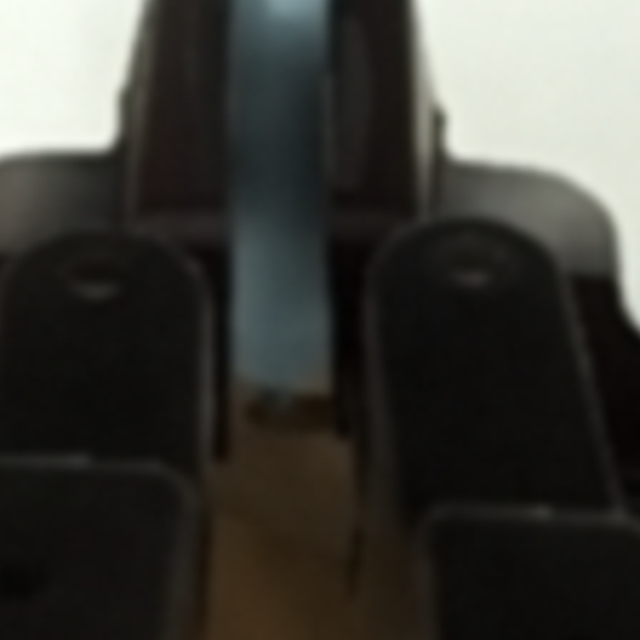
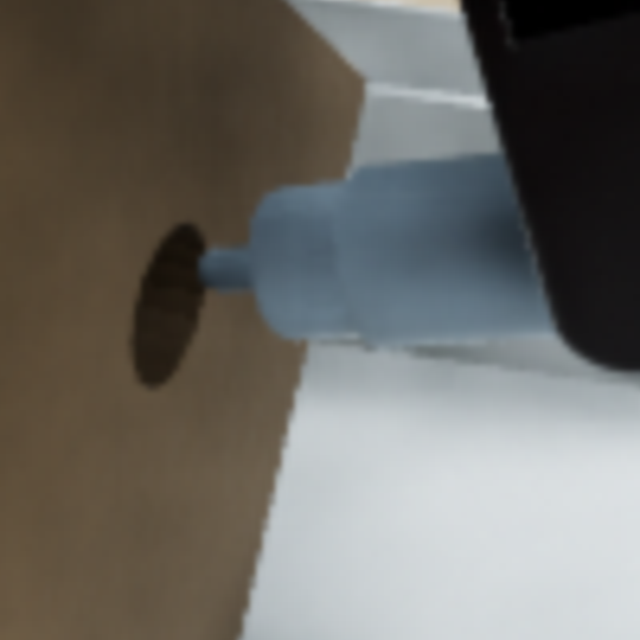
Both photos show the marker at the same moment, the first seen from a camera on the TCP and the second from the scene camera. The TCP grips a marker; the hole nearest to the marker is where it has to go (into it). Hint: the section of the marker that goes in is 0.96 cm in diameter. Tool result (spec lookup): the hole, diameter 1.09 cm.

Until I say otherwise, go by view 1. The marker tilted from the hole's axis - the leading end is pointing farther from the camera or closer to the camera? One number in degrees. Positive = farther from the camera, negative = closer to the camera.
21
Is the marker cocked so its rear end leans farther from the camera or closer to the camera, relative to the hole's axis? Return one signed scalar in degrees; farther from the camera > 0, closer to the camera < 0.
-21
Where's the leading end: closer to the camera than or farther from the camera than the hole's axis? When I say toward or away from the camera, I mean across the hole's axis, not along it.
Closer
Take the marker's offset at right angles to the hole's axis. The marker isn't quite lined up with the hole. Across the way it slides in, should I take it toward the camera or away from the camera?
away
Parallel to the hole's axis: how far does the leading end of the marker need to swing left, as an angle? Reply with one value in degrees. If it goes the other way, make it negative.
-1
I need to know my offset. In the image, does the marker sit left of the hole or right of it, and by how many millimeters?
Left of it, 2.2 mm
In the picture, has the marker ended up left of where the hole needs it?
Yes
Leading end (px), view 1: [276, 406]
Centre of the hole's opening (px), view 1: [299, 412]
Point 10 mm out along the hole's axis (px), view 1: [300, 312]
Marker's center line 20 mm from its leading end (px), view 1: [280, 236]
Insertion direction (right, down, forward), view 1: [-0.01, 0.96, 0.28]
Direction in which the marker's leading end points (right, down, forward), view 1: [-0.04, 0.80, 0.60]
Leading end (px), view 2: [201, 271]
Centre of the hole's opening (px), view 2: [171, 305]
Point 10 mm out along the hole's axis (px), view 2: [317, 341]
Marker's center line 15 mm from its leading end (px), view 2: [410, 255]
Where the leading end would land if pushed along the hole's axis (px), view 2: [184, 268]
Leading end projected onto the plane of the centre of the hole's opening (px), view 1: [276, 418]
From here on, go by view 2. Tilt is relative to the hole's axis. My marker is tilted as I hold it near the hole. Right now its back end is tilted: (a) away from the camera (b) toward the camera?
b
